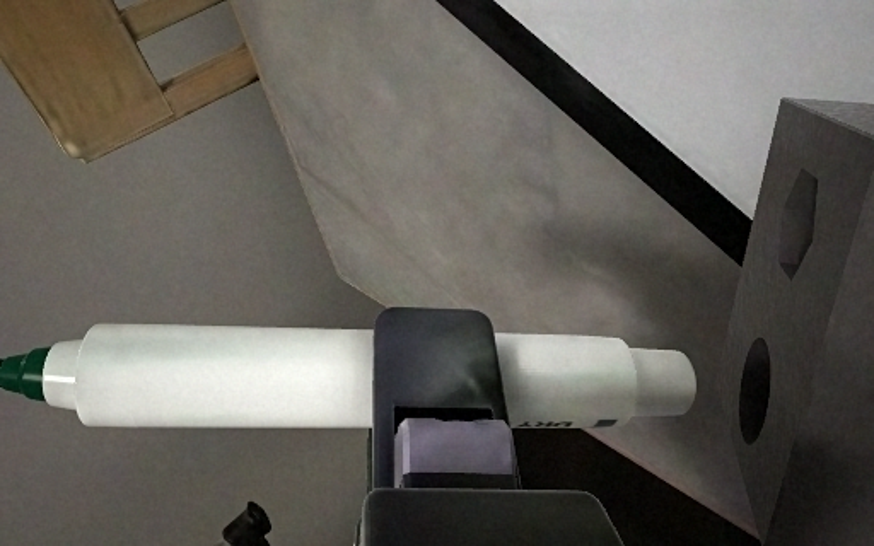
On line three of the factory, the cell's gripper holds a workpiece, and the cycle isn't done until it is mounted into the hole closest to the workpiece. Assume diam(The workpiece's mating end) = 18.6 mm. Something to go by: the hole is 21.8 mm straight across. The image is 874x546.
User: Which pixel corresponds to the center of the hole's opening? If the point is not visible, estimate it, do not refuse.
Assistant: [753, 390]
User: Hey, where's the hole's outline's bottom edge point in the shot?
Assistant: [747, 444]
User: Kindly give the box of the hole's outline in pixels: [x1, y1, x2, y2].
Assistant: [739, 337, 770, 444]
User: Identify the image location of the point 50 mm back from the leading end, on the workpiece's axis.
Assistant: [444, 379]
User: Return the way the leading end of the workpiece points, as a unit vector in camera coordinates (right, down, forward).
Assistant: [0.99, 0.04, 0.16]
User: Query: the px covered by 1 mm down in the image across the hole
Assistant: 4.9
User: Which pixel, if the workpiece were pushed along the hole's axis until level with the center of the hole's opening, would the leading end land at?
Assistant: [753, 394]
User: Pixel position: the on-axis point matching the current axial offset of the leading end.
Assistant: [681, 378]
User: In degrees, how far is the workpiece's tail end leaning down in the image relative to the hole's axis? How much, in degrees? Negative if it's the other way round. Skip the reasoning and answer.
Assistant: 8
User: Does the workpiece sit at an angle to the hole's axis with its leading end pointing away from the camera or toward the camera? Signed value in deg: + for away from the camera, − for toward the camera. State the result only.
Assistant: 21
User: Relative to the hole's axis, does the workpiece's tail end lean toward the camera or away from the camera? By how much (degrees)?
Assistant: Toward, 21°
